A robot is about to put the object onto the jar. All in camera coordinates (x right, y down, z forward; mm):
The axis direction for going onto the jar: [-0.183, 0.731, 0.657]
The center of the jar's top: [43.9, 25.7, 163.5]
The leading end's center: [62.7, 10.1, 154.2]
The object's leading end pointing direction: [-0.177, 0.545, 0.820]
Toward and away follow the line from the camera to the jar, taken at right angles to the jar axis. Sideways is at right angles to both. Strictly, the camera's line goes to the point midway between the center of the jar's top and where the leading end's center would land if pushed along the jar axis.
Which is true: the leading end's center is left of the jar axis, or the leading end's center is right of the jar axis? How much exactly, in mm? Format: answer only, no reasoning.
right, 10.4 mm

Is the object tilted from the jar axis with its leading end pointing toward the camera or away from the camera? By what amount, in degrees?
away, 11.8°

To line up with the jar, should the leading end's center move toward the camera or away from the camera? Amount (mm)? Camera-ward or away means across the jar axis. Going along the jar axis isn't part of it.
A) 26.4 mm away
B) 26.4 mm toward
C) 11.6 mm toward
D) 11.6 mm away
C

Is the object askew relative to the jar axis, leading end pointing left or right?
left
